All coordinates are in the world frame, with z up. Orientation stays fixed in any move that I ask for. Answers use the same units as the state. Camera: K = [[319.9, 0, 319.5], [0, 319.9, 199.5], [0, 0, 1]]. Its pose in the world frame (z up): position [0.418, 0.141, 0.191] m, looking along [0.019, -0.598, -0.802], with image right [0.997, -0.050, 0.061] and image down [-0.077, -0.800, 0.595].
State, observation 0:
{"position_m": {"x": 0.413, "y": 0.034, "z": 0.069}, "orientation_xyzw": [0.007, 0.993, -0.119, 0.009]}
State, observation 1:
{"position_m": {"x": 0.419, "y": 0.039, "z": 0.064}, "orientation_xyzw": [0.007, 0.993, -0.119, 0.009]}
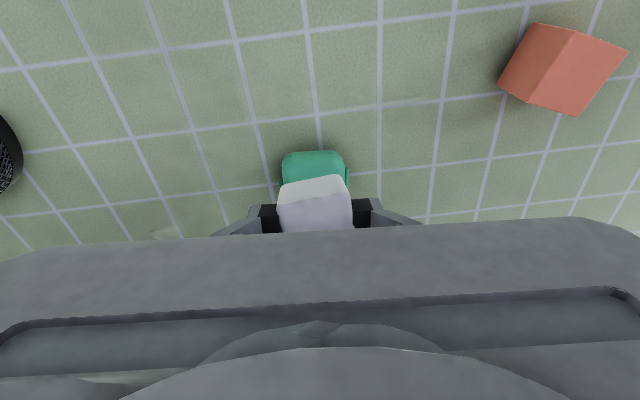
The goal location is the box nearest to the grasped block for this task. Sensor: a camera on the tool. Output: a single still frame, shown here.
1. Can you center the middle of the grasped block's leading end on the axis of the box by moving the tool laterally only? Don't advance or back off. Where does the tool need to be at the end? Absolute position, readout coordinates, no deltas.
{"x": 0.420, "y": 0.023, "z": 0.064}
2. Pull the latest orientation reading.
[0.007, 0.993, -0.119, 0.009]
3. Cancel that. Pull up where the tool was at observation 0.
{"x": 0.413, "y": 0.034, "z": 0.069}
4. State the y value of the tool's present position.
0.039 m
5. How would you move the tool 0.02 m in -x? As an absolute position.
{"x": 0.399, "y": 0.039, "z": 0.064}
